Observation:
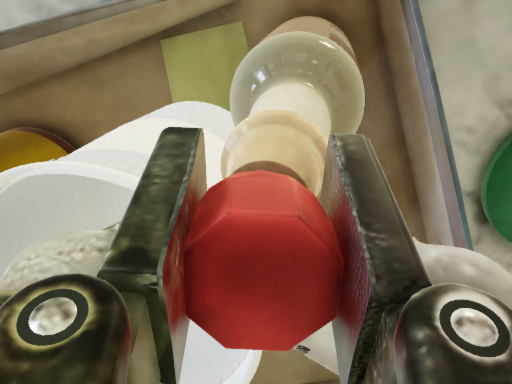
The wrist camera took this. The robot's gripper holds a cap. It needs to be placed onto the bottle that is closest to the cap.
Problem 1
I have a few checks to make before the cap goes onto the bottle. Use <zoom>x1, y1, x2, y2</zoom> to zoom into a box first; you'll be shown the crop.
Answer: <zoom>160, 100, 380, 320</zoom>
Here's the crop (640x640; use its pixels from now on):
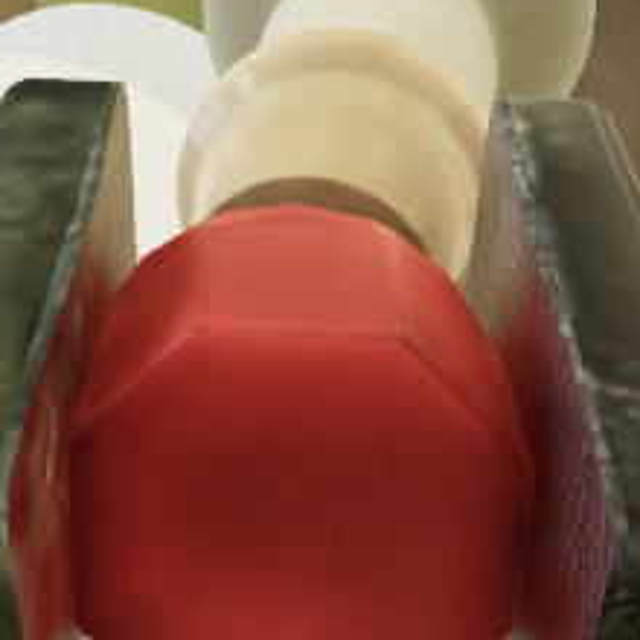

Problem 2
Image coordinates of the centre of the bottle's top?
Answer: (307, 299)

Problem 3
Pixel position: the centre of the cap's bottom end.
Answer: (289, 395)

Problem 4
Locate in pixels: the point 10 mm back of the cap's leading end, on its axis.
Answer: (288, 489)

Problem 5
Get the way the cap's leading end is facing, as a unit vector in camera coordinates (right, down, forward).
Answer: [0.01, -0.40, 0.92]

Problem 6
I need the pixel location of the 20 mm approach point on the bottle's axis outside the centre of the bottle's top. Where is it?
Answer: (259, 459)

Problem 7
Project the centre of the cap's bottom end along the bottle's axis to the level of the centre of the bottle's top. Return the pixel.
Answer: (315, 302)

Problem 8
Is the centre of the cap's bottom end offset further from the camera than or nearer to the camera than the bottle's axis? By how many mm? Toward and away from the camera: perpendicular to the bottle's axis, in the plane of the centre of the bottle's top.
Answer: 0.0 mm
